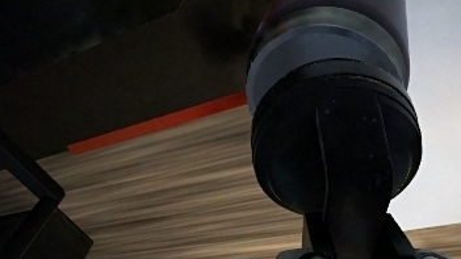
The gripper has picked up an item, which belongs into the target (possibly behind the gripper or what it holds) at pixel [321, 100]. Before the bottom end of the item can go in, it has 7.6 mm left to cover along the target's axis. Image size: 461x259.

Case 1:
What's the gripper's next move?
Tilt the item's tail end 11° to the left, pivoting on its leading end. Move the item 5.9 mm to the left and 5.8 mm toward the viewer. Then guide it straight in.
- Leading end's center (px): (329, 120)
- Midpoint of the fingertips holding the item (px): (344, 234)
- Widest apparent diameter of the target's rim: 142 px
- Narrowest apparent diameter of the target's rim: 120 px
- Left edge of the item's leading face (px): (259, 118)
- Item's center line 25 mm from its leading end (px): (335, 155)
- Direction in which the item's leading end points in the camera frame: [-0.01, -0.73, 0.68]
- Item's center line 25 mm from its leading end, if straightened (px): (324, 153)
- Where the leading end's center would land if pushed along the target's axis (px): (331, 111)
